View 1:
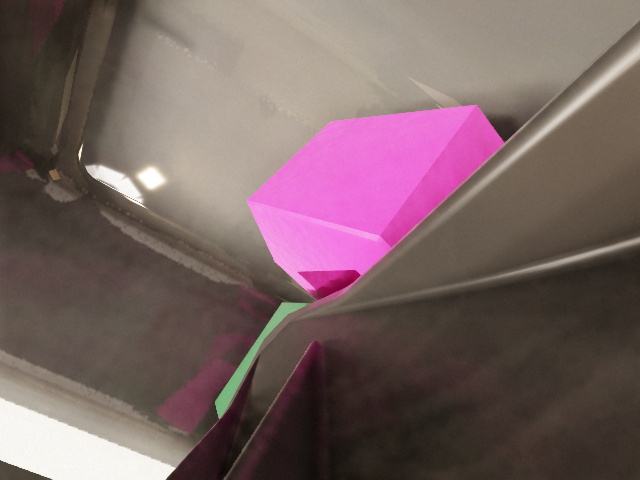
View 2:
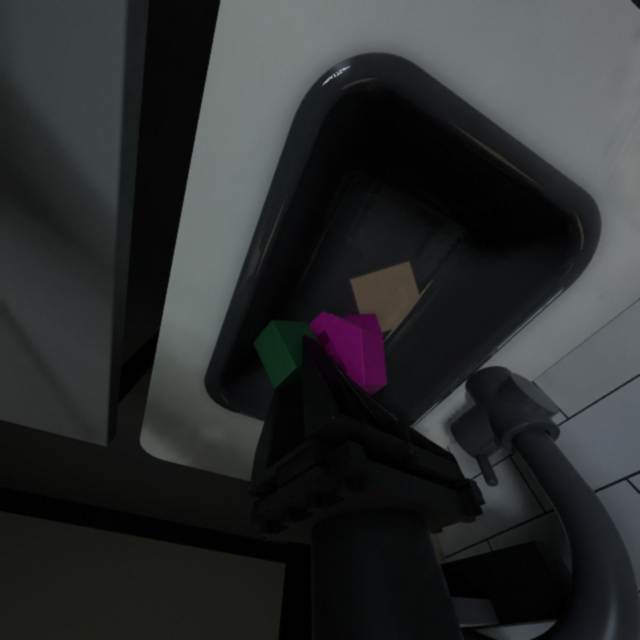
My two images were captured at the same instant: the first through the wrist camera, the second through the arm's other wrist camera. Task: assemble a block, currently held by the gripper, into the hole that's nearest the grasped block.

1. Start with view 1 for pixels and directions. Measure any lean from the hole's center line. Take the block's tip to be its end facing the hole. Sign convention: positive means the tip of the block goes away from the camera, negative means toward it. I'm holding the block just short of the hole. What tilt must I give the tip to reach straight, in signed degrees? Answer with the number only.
-3.8
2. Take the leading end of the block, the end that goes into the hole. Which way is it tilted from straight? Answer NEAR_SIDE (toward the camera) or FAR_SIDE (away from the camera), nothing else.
FAR_SIDE
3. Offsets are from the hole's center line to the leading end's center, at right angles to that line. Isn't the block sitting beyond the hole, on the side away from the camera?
Yes
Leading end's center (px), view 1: (333, 326)
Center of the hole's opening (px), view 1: (351, 302)
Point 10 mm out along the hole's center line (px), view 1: (330, 332)
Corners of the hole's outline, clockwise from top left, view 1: (296, 271), (355, 269), (436, 350), (349, 320)
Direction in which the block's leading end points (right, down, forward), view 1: [0.51, -0.74, 0.43]
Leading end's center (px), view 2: (308, 351)
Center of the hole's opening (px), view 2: (323, 359)
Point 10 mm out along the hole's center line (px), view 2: (315, 358)
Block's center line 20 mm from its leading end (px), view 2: (290, 352)
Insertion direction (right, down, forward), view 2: [0.62, 0.18, 0.76]
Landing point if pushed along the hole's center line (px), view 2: (314, 352)
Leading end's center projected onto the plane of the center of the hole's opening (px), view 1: (345, 309)
